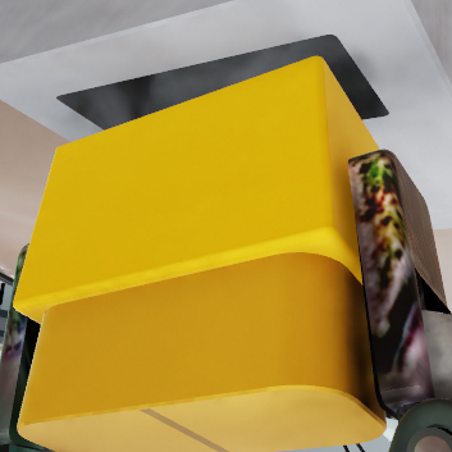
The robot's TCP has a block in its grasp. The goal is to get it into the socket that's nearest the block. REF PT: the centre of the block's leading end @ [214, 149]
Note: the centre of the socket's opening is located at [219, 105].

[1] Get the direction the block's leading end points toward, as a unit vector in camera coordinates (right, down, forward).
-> [0.05, -0.77, 0.64]
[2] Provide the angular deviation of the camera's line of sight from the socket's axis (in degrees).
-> 63
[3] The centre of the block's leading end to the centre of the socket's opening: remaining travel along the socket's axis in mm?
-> 10.0 mm
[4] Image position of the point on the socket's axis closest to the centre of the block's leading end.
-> [216, 147]
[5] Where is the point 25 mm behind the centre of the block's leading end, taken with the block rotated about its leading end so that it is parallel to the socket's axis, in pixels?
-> [204, 266]
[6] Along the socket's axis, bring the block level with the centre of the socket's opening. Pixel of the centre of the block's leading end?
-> [218, 107]
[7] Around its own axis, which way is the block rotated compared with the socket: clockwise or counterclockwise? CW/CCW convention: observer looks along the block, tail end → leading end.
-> Counterclockwise
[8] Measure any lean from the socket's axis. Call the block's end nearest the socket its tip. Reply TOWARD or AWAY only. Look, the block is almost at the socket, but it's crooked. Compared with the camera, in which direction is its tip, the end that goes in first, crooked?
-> AWAY
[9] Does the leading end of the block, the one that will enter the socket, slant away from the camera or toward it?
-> away
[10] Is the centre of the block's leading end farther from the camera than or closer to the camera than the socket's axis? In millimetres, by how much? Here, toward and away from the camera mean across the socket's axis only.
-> 0.8 mm farther
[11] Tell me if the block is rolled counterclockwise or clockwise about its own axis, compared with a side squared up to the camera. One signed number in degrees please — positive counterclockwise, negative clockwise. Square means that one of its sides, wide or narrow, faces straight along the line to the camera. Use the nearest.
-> 33
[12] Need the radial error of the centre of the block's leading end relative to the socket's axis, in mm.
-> 0.9
